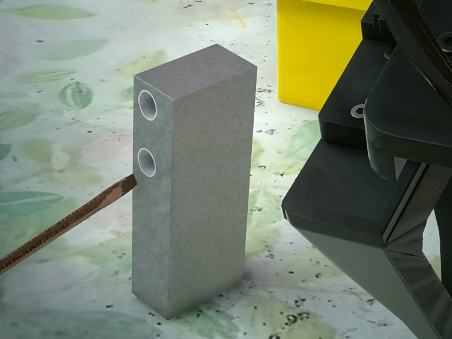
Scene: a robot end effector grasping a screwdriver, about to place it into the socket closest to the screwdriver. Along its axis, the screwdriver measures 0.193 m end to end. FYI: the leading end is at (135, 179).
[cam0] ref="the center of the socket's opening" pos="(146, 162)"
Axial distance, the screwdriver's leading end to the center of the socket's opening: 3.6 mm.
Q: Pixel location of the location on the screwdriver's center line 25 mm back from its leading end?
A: (85, 211)
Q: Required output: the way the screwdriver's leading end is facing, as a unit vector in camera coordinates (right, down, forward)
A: [0.74, -0.51, 0.44]
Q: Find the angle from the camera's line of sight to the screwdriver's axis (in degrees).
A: 67
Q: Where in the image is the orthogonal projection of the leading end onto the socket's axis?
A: (139, 165)
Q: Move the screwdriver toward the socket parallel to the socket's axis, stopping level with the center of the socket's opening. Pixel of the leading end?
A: (142, 175)
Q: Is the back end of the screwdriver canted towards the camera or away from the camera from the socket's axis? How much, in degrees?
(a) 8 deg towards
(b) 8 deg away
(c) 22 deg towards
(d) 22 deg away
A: b
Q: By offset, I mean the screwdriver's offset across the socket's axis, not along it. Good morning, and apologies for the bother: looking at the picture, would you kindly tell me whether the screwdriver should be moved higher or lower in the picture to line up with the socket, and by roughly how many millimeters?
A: Higher, by 4.2 mm
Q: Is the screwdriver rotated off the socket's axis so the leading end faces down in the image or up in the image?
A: up
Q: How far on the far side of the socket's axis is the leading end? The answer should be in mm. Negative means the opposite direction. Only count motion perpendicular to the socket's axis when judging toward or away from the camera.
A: 7.2
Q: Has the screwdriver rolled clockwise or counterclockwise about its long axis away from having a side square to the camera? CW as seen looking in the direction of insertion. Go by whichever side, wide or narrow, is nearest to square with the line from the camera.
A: clockwise
